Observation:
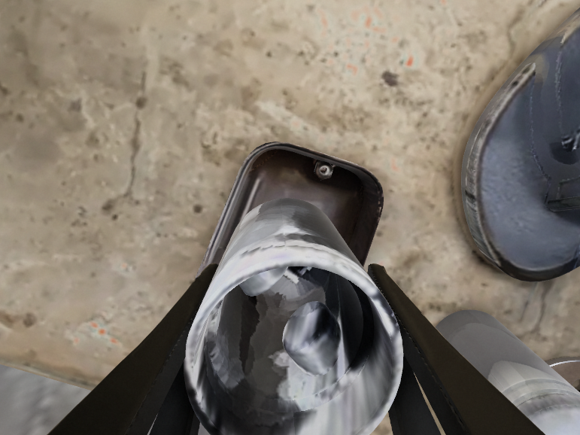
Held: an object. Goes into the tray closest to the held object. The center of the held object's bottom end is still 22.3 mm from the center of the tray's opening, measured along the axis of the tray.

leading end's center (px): (283,252)
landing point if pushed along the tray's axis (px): (285,234)

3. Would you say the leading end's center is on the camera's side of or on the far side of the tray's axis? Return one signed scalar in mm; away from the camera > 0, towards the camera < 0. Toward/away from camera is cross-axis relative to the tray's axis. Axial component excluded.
-30.6

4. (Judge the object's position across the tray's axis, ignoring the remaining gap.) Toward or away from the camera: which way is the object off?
Toward the camera

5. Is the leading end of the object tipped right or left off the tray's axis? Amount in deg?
0°
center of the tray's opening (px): (273,283)
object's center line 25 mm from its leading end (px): (281,283)
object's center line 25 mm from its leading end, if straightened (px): (281,283)
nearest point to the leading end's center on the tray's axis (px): (269,309)
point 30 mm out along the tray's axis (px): (267,321)
